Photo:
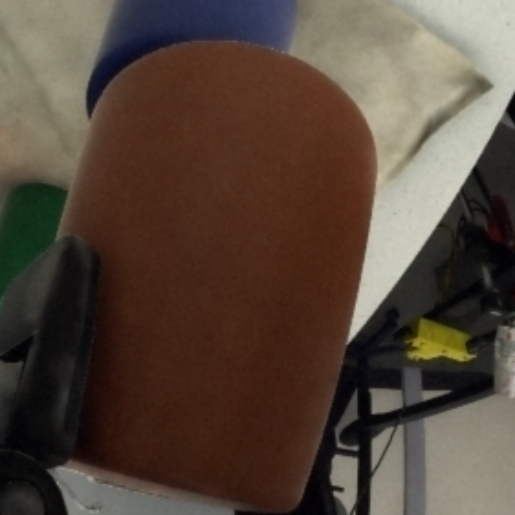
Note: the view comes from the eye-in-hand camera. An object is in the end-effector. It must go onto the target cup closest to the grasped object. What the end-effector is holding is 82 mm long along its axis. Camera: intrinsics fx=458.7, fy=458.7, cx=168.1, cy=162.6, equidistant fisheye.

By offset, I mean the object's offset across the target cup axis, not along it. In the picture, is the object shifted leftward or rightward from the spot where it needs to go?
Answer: It's shifted rightward.
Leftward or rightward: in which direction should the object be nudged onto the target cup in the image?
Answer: Leftward
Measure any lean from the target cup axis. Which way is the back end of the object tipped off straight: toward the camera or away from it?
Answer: The back end is tipped away from the camera.
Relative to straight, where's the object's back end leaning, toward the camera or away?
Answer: It's leaning away from the camera.
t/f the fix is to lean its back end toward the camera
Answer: true
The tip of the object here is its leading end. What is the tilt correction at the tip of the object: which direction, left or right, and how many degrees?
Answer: Left, 3°
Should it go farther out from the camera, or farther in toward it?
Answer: Farther in toward the camera, 1.4 mm.
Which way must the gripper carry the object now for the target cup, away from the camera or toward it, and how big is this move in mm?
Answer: Toward the camera, 1.4 mm.
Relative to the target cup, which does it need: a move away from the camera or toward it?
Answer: toward
